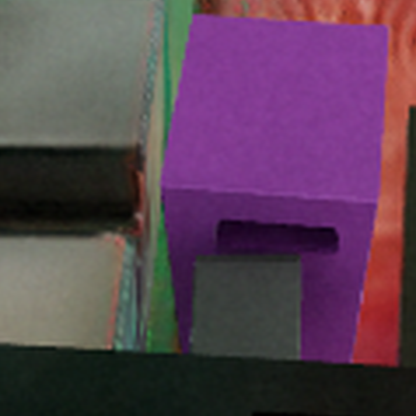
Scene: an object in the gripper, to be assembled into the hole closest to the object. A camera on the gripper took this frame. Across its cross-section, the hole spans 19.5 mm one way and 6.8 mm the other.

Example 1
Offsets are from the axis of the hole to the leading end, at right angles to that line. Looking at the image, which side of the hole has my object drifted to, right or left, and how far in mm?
Left, 4.0 mm
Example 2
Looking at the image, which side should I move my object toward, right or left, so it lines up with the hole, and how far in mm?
Right, 4.0 mm
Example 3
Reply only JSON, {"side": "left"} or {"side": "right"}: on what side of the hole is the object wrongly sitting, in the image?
{"side": "left"}
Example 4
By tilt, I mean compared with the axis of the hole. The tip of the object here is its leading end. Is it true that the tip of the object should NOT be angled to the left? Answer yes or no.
yes
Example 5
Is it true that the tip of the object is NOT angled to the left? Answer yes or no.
no
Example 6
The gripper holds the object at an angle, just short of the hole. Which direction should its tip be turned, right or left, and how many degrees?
Right, 5 degrees
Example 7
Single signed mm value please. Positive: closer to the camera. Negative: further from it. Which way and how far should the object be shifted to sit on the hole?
4.3
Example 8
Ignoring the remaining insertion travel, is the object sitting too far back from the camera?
Yes.
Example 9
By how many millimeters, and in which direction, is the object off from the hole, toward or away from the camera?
4.3 mm away from the camera
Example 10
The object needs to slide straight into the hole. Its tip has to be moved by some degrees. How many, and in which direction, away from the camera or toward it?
14 degrees, away from the camera.
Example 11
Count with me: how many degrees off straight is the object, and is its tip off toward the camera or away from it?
14 degrees, toward the camera.
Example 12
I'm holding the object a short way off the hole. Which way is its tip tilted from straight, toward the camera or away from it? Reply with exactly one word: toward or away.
toward
